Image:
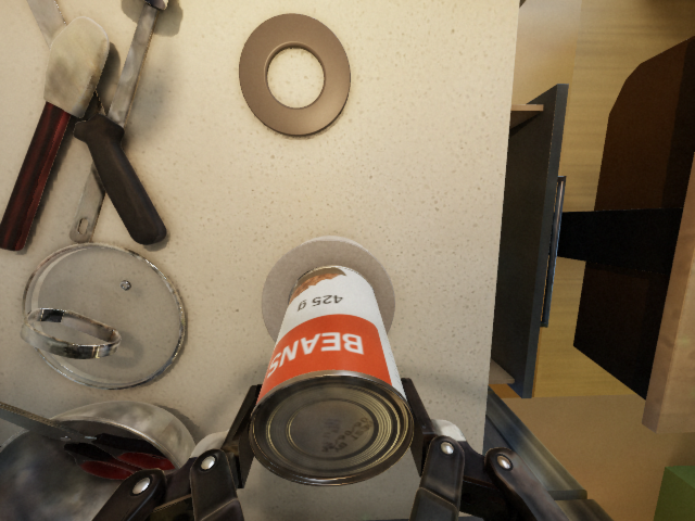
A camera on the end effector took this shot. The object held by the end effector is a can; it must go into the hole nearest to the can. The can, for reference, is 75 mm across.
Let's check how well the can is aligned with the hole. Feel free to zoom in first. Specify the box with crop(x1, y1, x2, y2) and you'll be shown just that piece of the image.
crop(170, 220, 450, 500)
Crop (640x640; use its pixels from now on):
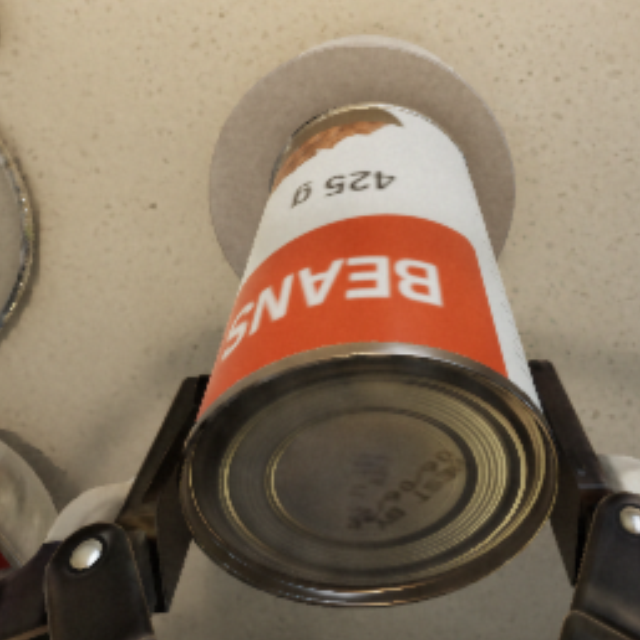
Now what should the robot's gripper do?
Swing the can's rear end 2° left and 13° towards the camera, pivoting on its leading end. Shift the can 3.8 mm left and 6.3 mm away from the camera. Then slide it straight in.
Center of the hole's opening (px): (363, 196)
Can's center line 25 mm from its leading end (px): (373, 231)
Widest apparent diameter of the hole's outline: 188 px
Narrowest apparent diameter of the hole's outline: 178 px
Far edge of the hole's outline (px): (355, 283)
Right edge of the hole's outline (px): (456, 203)
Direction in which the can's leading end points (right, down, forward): [-0.05, -0.37, 0.93]
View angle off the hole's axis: 19°
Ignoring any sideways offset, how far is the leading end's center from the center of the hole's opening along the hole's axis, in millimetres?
Hard to tell at this size: probably 0 to 17 mm. A closer look would help.
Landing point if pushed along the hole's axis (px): (374, 182)
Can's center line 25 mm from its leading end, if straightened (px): (371, 216)
